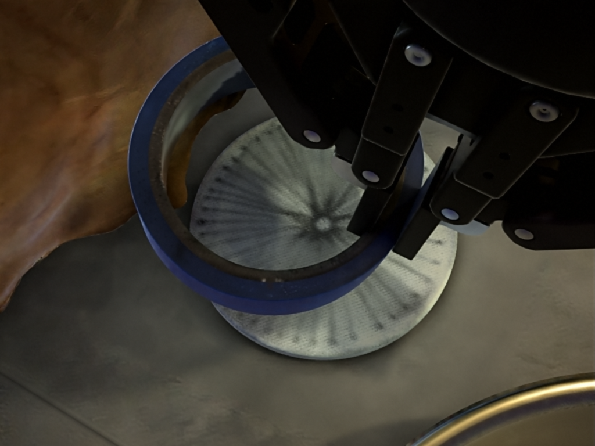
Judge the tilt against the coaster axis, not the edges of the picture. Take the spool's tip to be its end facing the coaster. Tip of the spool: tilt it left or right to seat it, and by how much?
Right by 6°

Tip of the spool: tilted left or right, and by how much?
Left by 6°

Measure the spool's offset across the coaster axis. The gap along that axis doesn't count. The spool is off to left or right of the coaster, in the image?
Left

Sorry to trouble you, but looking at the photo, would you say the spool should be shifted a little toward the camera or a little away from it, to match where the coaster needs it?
toward

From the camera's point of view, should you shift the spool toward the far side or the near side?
The near side

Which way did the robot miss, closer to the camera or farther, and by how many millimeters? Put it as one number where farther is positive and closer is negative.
+3 mm

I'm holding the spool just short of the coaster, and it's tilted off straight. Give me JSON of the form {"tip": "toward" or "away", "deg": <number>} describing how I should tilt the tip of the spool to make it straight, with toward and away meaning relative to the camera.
{"tip": "toward", "deg": 4}
